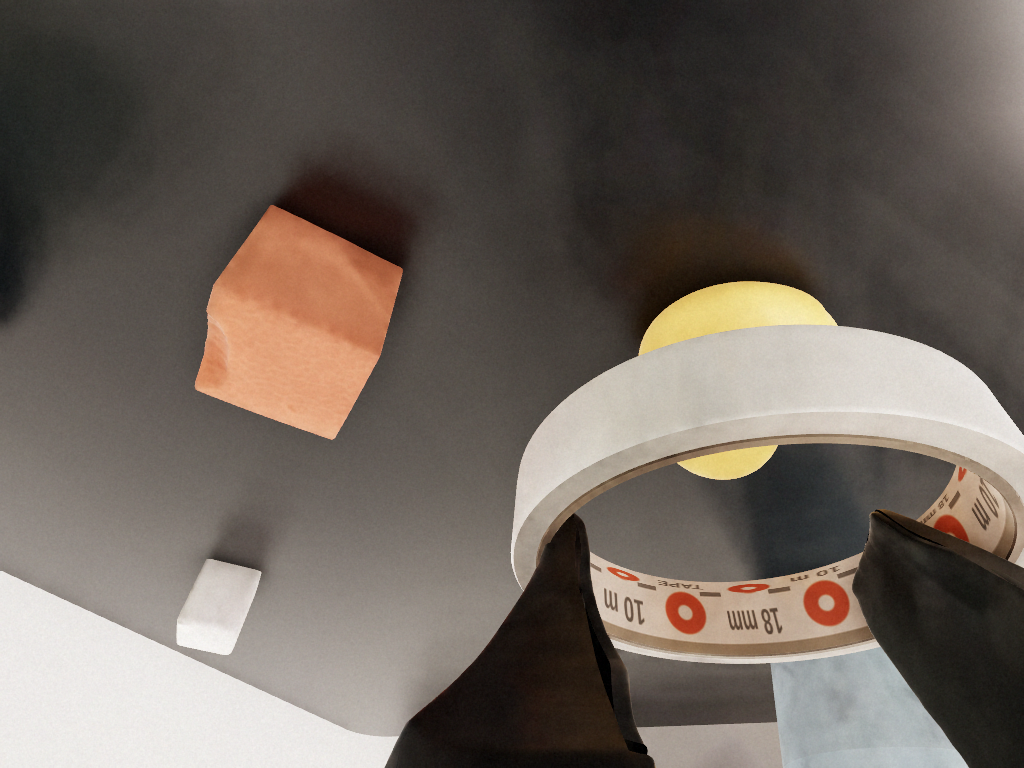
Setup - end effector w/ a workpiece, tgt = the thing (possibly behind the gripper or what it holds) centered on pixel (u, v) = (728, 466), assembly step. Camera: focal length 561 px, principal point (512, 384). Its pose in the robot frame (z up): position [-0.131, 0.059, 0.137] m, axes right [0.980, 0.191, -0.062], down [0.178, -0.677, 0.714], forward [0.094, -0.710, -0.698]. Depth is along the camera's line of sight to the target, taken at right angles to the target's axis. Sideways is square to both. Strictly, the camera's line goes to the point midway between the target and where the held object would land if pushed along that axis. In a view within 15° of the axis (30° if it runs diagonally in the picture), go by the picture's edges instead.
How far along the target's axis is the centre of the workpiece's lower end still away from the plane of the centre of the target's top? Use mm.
9.3 mm
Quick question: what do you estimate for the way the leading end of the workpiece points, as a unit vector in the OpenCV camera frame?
[0.08, -0.70, 0.71]
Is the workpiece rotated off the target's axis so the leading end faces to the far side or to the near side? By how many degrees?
far side, 1 degree
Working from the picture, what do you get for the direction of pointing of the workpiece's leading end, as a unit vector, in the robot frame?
[0.02, -0.01, -1.00]
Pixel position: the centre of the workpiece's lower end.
(735, 493)
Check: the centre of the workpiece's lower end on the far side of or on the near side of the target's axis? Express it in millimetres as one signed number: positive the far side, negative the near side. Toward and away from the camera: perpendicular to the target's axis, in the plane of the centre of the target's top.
-3.7
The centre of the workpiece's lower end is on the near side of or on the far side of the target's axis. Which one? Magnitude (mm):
near side, 3.7 mm
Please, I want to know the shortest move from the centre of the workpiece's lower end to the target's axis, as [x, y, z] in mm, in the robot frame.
[2.0, -3.0, 0.0]
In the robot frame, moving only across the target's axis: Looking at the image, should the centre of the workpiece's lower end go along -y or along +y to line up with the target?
-y
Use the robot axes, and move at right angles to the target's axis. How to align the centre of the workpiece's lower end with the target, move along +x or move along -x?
+x
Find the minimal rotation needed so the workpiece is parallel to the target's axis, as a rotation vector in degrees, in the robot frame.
[1, 1, 0]
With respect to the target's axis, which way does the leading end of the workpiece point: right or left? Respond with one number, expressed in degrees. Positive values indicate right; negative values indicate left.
0
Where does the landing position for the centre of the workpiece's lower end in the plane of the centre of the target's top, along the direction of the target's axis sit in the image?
(726, 456)
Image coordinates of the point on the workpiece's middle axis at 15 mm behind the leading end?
(752, 561)
